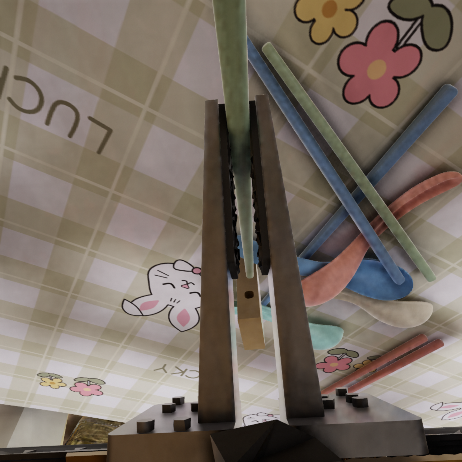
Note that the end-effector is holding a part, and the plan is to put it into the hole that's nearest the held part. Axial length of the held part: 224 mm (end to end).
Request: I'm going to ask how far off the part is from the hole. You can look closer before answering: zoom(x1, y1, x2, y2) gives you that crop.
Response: zoom(180, 210, 280, 310)
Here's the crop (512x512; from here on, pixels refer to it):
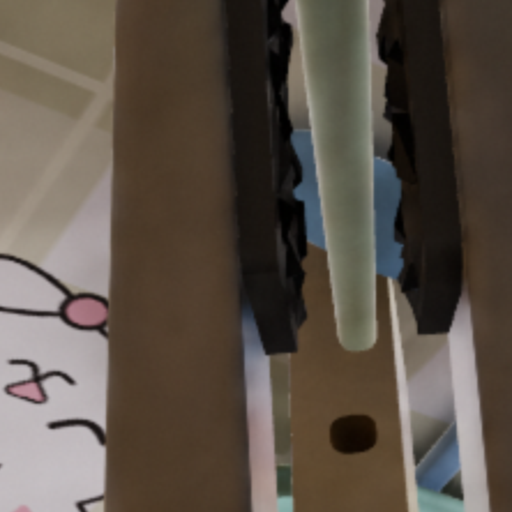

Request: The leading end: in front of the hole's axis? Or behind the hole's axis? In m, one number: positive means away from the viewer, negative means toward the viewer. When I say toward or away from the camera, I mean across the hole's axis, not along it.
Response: 0.0017

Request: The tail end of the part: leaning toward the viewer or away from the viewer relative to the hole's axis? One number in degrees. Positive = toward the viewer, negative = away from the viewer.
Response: 21

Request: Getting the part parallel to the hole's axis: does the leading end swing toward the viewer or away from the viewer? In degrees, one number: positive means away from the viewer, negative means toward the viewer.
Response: -21

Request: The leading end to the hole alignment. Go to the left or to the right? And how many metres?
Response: left, 0.0027 m

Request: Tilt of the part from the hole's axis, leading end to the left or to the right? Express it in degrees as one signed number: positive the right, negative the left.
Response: -2
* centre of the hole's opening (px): [353, 433]
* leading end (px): [357, 335]
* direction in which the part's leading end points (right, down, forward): [0.08, 0.46, 0.88]
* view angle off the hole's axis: 38°
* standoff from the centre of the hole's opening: 0.0177 m
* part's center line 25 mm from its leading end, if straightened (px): [334, 199]
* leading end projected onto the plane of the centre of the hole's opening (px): [371, 420]
